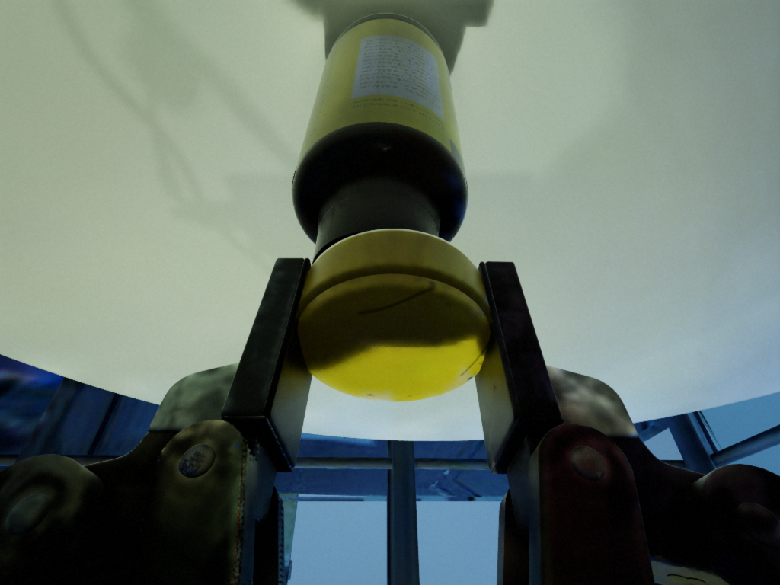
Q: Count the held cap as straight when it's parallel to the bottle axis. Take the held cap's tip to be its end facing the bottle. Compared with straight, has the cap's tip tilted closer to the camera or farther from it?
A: Farther from the camera.
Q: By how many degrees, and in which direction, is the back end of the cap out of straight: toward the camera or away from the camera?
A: 7°, toward the camera
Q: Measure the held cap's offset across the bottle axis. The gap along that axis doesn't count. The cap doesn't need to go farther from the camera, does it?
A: Yes, it does.
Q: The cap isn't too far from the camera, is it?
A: No, it isn't.
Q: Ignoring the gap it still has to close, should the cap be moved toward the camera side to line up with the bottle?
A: No
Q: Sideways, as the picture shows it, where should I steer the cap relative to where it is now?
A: Further left
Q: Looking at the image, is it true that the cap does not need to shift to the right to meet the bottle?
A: Yes
